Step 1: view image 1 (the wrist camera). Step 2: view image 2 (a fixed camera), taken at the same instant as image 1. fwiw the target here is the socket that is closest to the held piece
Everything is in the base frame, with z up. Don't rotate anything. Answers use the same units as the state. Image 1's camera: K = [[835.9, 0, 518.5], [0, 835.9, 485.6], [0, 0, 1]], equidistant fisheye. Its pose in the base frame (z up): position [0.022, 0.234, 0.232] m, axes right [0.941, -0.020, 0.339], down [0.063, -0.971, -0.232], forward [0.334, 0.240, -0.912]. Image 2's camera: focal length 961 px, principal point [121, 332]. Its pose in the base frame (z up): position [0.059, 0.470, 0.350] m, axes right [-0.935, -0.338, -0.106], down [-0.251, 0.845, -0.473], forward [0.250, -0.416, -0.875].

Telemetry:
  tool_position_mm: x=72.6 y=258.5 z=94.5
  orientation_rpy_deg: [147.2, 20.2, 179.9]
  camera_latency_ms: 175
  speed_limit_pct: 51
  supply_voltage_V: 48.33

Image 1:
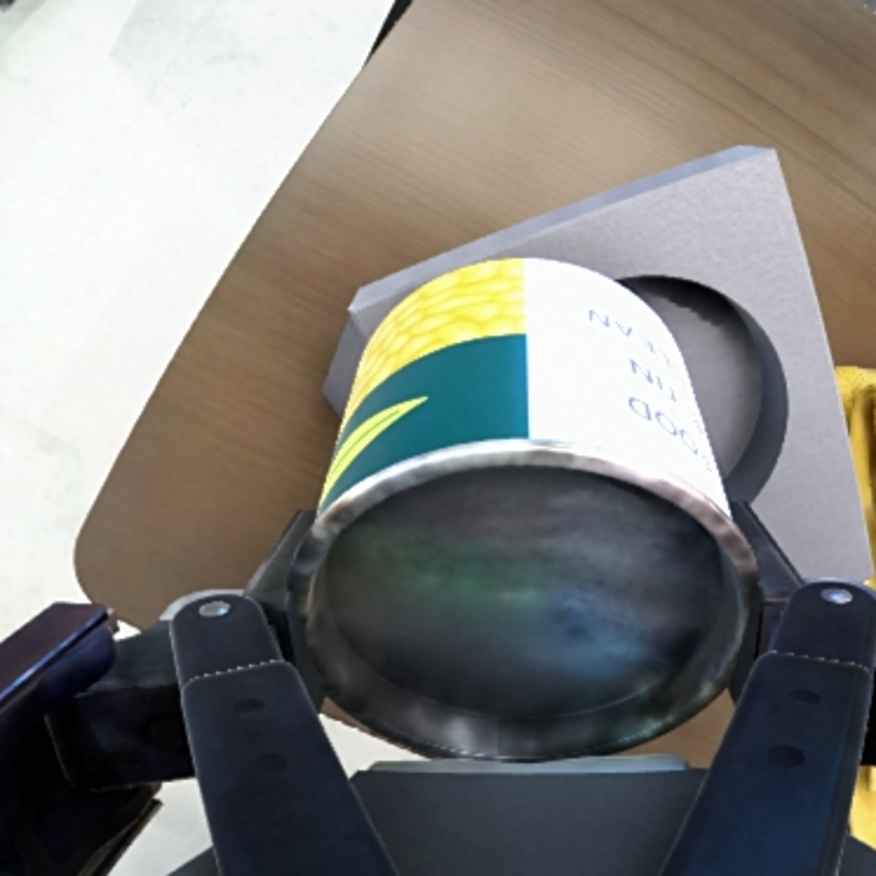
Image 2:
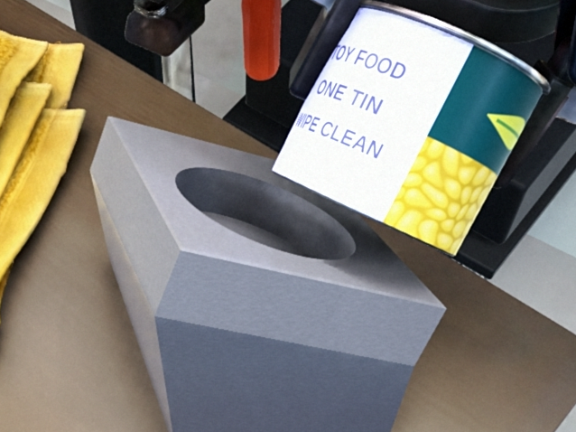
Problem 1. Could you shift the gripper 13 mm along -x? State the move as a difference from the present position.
x=-13.0 y=0.0 z=0.0
